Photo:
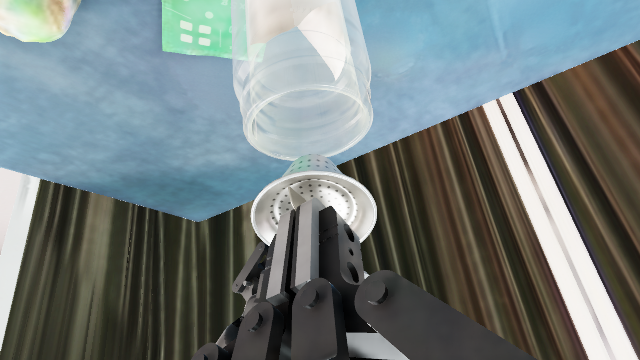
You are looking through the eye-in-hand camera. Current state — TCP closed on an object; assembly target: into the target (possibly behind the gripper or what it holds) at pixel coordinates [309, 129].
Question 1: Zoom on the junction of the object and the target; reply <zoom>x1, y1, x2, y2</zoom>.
<zoom>220, 70, 410, 260</zoom>
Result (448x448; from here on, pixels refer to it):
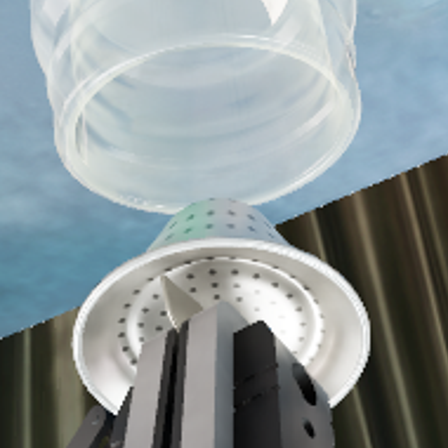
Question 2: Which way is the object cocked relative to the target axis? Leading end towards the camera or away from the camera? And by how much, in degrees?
22 degrees away
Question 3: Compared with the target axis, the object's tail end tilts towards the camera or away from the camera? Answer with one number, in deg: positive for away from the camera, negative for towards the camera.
-22
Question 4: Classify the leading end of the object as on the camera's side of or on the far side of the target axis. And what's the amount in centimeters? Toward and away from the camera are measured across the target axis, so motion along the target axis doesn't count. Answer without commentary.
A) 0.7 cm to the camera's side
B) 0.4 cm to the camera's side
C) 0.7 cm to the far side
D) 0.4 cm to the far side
C
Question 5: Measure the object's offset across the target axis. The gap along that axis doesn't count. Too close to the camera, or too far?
Too far.
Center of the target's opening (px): (210, 139)
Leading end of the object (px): (218, 242)
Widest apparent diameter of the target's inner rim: 271 px
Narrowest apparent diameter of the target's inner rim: 157 px
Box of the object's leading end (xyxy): [159, 195, 276, 285]
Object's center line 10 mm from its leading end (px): (219, 279)
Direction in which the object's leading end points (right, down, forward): [-0.04, -0.66, 0.75]
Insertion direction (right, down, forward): [-0.12, -0.89, 0.45]
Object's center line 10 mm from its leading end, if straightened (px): (224, 292)
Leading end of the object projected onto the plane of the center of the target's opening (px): (207, 162)
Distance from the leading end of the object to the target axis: 0.7 cm
